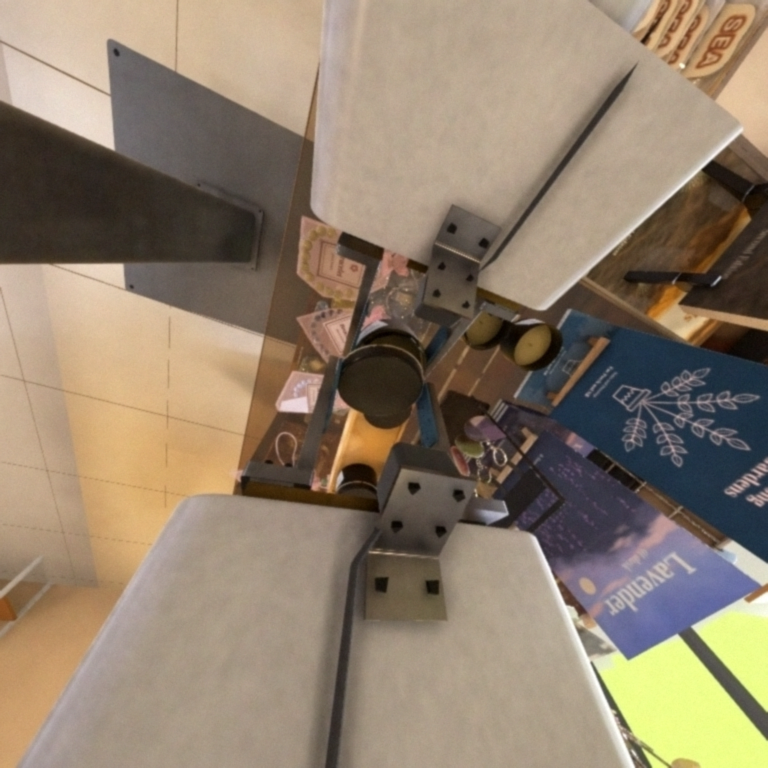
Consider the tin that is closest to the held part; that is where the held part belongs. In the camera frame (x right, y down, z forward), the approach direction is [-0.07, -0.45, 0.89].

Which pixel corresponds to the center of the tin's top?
(390, 367)

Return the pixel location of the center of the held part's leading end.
(380, 379)

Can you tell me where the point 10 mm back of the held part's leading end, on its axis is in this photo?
(380, 388)

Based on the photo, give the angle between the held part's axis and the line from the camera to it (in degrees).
43°

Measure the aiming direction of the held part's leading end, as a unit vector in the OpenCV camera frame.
[-0.01, -0.69, 0.72]

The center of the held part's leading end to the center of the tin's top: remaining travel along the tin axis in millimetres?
16 mm

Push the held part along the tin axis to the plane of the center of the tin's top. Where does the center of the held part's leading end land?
(379, 371)

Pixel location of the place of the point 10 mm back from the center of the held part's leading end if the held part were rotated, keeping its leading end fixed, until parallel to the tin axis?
(380, 385)

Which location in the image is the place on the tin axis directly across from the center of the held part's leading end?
(392, 375)

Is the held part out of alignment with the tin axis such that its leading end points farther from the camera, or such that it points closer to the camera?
closer

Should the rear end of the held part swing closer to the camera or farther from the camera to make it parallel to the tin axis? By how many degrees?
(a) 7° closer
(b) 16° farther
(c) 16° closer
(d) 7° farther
c

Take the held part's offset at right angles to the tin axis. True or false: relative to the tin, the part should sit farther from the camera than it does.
False

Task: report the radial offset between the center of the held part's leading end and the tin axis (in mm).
10 mm
